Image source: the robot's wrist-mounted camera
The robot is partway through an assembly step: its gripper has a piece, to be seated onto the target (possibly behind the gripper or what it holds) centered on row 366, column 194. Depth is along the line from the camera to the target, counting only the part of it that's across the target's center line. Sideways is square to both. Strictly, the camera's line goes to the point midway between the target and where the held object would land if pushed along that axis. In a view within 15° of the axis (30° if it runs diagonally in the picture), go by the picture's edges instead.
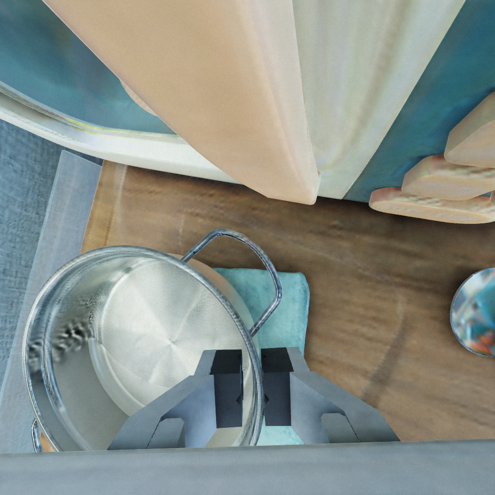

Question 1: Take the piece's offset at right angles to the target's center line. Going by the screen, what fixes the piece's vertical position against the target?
Bring it lower
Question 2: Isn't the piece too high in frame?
Yes
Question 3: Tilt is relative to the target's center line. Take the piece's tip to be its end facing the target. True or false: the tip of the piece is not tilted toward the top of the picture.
False
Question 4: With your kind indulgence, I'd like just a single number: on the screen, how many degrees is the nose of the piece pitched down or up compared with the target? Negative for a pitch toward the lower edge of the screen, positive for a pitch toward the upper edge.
+7°
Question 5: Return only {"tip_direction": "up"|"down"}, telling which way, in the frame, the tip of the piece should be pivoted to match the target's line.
{"tip_direction": "down"}
